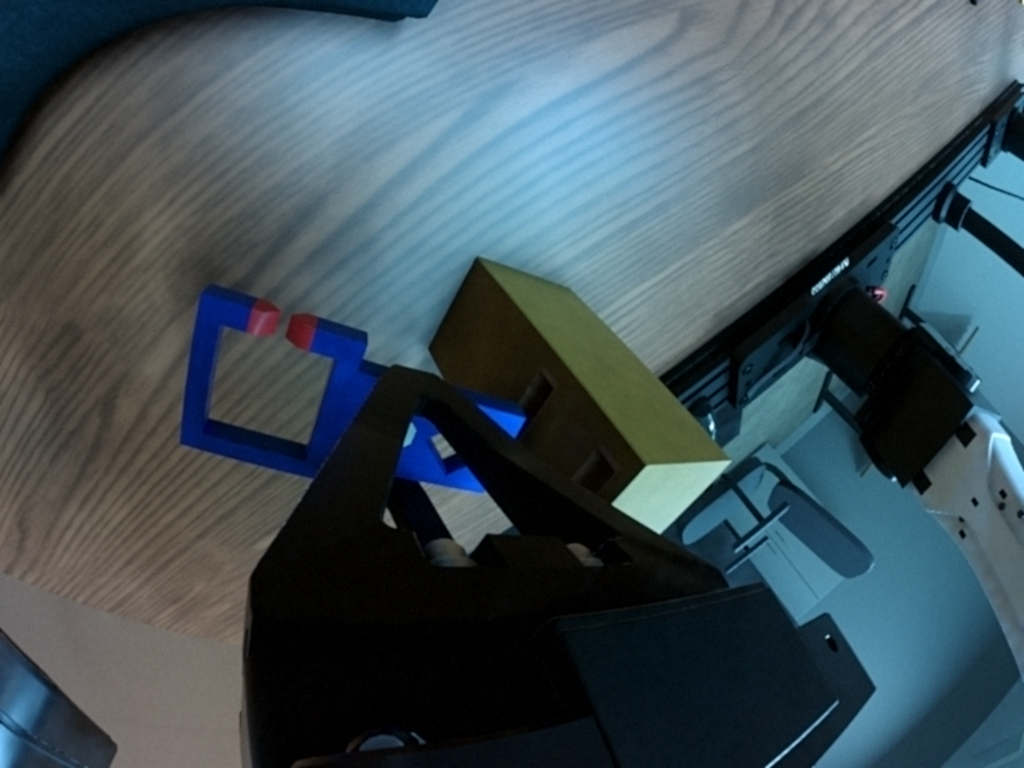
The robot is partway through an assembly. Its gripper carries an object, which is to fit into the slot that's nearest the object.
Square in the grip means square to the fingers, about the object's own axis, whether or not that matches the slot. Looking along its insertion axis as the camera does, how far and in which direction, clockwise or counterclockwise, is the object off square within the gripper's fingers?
It's 7.2° counterclockwise off square in the fingers.
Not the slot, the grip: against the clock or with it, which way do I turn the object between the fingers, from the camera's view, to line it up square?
with
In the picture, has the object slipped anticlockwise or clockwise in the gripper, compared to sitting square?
anticlockwise
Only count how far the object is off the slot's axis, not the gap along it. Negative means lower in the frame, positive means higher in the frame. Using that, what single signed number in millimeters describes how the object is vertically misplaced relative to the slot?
-10.1 mm
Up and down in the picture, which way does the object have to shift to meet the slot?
Up
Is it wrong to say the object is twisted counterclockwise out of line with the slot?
No
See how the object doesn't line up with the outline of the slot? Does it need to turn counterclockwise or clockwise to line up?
clockwise
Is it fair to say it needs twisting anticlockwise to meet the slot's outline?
No
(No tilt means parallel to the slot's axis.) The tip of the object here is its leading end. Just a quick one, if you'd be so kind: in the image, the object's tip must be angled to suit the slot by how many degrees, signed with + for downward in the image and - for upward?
-9.5°
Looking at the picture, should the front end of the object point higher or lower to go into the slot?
higher
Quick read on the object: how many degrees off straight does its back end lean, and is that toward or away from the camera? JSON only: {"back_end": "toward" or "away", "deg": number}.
{"back_end": "away", "deg": 11.5}
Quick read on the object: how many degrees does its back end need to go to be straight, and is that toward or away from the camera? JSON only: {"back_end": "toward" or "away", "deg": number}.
{"back_end": "toward", "deg": 11.5}
